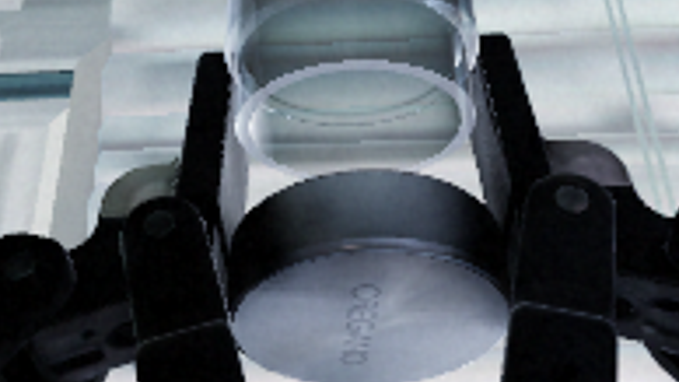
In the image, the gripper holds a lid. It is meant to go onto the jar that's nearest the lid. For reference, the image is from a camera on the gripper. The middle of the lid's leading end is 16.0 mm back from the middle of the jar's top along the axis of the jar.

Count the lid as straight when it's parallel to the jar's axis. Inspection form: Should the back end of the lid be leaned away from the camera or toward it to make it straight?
The back end should be leaned 11.1° away from the camera.
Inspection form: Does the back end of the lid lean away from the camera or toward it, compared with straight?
The back end leans 11.1° toward the camera.
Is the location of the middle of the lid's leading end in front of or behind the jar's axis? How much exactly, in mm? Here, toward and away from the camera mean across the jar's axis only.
Behind, 13 mm
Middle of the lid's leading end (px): [365, 252]
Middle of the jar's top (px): [355, 129]
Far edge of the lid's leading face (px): [369, 319]
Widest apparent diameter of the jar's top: 240 px
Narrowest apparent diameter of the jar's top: 123 px
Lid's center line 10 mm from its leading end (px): [368, 306]
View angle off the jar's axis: 59.5 degrees
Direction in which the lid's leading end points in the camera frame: [-0.02, -0.74, 0.67]
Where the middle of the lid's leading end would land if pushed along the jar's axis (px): [361, 166]
